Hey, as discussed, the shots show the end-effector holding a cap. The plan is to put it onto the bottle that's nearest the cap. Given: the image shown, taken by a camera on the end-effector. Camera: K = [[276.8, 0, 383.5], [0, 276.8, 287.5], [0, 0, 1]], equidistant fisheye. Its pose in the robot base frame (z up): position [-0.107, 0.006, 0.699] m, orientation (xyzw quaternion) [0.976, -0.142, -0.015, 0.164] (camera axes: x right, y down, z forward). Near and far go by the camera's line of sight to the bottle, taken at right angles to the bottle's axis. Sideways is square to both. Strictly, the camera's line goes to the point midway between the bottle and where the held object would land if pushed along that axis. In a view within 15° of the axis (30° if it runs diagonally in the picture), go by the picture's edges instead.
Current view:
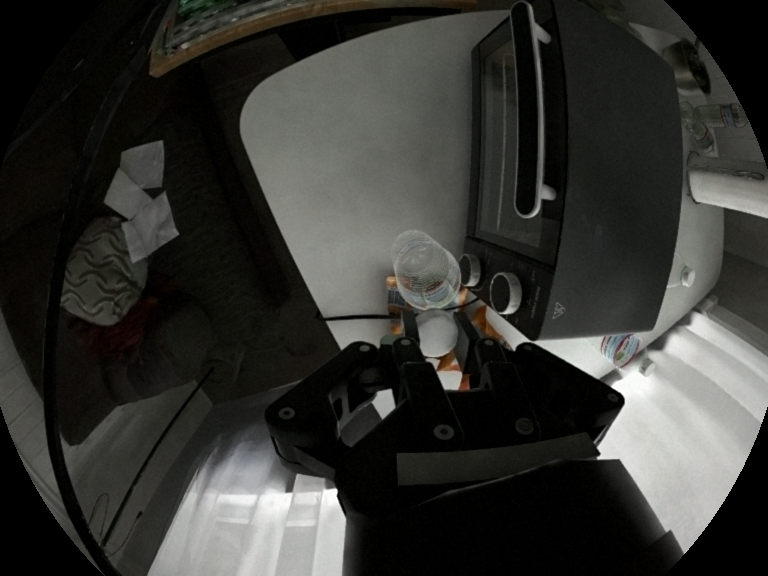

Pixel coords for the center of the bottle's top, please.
(436, 290)
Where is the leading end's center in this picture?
(433, 328)
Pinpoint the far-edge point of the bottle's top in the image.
(443, 304)
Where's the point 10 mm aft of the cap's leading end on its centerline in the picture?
(435, 337)
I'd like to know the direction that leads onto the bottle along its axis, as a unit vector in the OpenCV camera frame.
[-0.02, -0.32, 0.95]
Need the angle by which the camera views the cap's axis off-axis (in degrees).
30 deg
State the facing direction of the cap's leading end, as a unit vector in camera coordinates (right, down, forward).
[0.00, -0.34, 0.94]
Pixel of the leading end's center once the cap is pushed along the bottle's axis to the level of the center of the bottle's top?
(417, 290)
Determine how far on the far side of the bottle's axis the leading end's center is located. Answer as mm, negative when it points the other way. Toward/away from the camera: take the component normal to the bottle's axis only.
-7.6
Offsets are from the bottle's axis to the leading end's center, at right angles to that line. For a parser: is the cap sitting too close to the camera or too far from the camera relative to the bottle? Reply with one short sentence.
It is too close to the camera.
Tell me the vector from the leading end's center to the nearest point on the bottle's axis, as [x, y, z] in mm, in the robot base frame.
[15.1, -4.7, 0.0]
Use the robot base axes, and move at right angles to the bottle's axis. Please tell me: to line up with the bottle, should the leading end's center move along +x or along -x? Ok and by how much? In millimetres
+x, 15.1 mm
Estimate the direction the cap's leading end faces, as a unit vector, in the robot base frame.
[0.02, 0.01, -1.00]
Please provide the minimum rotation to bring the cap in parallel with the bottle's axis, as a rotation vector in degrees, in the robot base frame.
[0, 1, 0]
